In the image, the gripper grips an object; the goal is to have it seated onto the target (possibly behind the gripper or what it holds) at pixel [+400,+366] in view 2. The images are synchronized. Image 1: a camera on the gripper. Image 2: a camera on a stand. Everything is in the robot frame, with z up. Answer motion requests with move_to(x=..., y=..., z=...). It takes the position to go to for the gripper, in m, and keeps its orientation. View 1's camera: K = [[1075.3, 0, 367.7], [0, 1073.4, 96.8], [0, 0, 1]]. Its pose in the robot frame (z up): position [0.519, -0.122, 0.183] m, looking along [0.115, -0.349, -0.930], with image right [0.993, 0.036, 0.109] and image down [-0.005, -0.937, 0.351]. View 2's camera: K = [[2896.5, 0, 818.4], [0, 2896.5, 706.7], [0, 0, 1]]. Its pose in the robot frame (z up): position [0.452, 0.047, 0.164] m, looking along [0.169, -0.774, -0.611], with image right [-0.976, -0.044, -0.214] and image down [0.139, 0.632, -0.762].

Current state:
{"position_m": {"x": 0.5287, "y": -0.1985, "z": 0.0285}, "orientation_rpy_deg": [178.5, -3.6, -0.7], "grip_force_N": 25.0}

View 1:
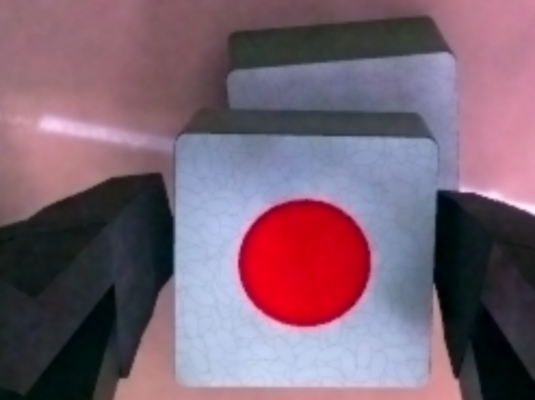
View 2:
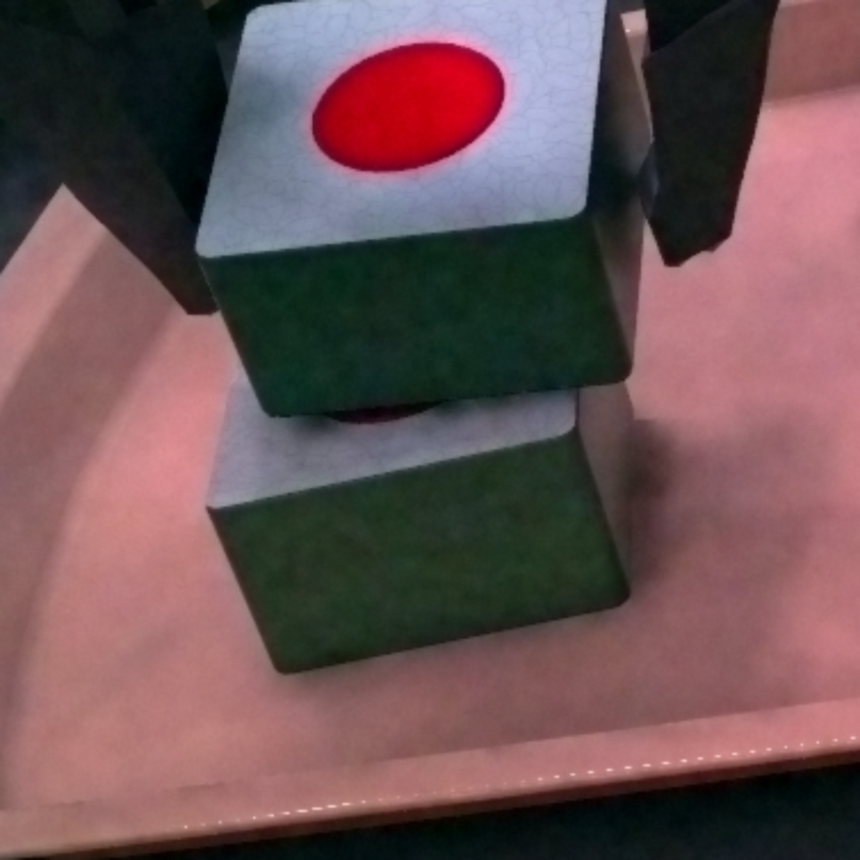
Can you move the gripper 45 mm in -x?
move_to(x=0.4837, y=-0.1985, z=0.0285)
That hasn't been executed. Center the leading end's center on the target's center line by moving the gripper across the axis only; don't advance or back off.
move_to(x=0.5358, y=-0.1912, z=0.0285)
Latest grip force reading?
25.0 N
